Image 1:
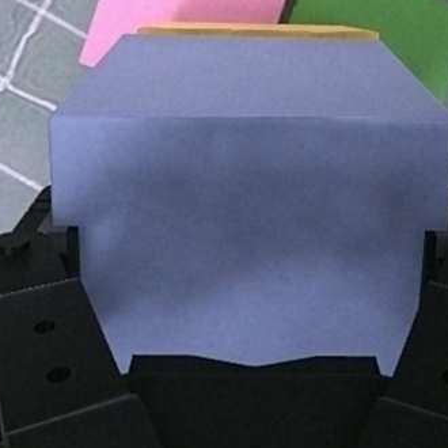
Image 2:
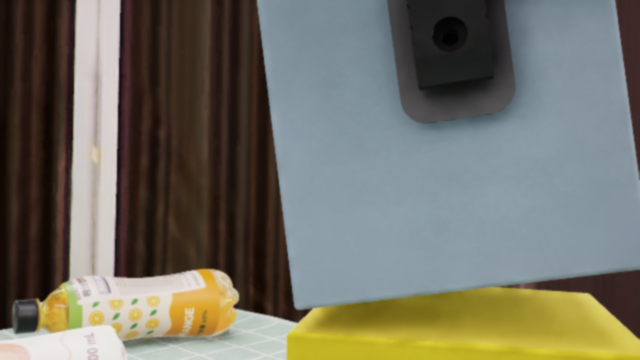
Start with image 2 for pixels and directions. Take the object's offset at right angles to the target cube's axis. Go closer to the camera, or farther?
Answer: Closer.
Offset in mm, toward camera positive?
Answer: -1.7 mm
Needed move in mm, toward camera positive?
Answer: 1.7 mm
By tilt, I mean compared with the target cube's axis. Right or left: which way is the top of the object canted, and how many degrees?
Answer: Left, 10 degrees
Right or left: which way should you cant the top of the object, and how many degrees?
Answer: Right, 10 degrees
